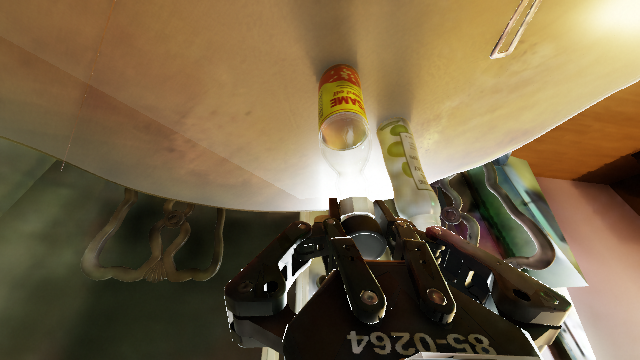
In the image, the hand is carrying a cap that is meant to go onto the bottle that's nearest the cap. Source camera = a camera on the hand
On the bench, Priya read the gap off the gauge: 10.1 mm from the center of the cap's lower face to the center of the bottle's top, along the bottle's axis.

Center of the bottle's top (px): (356, 219)
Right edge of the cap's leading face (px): (380, 228)
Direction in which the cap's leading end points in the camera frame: [-0.01, -0.49, 0.87]
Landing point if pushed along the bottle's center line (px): (356, 219)
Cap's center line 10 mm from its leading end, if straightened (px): (359, 244)
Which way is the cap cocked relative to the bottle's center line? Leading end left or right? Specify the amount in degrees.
5 deg left
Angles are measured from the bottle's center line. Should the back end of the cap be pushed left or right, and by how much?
Left, 5°
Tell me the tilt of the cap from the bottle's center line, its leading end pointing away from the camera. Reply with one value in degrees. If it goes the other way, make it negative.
27
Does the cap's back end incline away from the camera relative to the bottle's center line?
No
